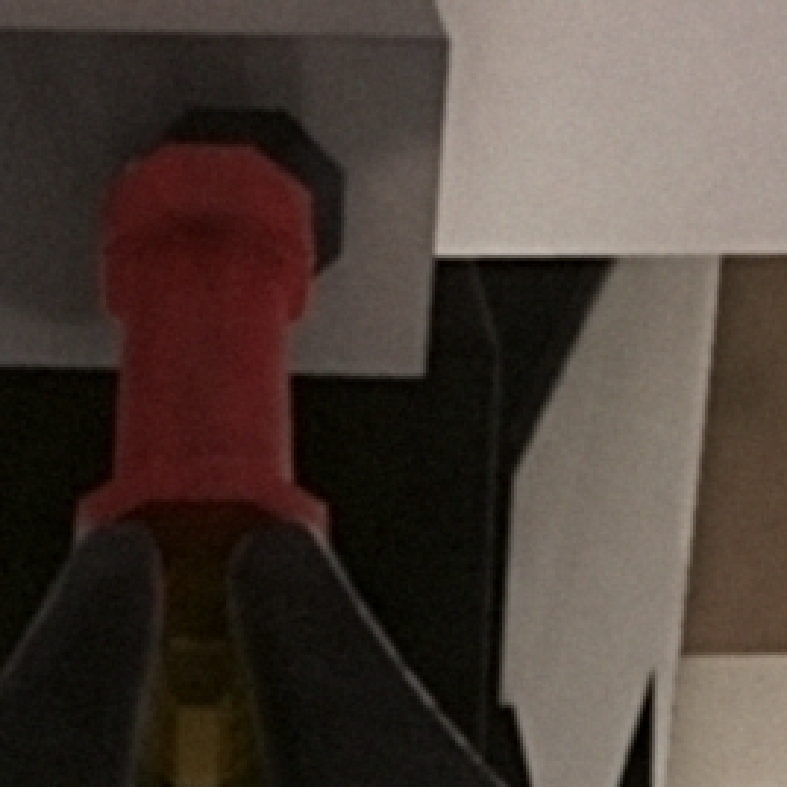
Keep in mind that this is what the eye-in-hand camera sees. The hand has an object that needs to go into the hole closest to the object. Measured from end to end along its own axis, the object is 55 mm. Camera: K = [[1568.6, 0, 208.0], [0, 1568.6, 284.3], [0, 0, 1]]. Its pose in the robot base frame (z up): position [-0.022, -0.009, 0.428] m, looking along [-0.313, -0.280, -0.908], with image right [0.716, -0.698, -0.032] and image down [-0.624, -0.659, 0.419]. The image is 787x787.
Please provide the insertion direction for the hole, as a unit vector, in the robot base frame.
[0.00, 0.00, -1.00]
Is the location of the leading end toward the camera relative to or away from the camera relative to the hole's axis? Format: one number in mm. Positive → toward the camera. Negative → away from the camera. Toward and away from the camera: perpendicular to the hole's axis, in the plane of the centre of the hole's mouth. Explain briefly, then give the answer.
Leading end at (207, 214), hole at (234, 211)
Gap along the axis ≈ 6.3 mm
Pushed straight in, it lands at (209, 190)
Its miss has a component of 19.6 px toward the camera
Scale that way ≈ 9.43 px/mm
Offset = 19.6 / 9.43 = 2.1 mm
Answer: 2.1
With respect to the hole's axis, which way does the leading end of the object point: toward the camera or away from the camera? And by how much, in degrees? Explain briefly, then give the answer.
If it were straight, the object would be seen about 22° from end-on
It's seen about 44° from end-on
Its back end leans 44 - 22 = 22° away from the camera, so its leading end points toward the camera
Answer: 22° toward
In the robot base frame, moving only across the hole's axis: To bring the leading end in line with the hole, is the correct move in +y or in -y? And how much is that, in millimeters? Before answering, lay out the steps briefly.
Move right ≈ 2.6 mm, along [0.68, -0.74, 0.00]
Move away from the camera ≈ 2.1 mm, along [-0.74, -0.68, 0.00]
y: 2.6 × -0.74 + 2.1 × -0.68 = -3.4 mm
Answer: 3.4 mm -y
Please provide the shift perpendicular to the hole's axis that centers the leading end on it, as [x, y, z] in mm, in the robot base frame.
[0.2, -3.3, 0.0]
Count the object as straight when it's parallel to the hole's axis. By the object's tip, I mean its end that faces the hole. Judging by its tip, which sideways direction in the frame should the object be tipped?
Right
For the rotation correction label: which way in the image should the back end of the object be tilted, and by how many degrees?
Left, 2°
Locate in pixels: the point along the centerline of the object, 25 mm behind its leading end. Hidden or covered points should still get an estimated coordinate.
(203, 420)
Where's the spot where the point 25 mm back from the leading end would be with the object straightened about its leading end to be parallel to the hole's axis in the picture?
(197, 331)
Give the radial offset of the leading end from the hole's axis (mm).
3.4
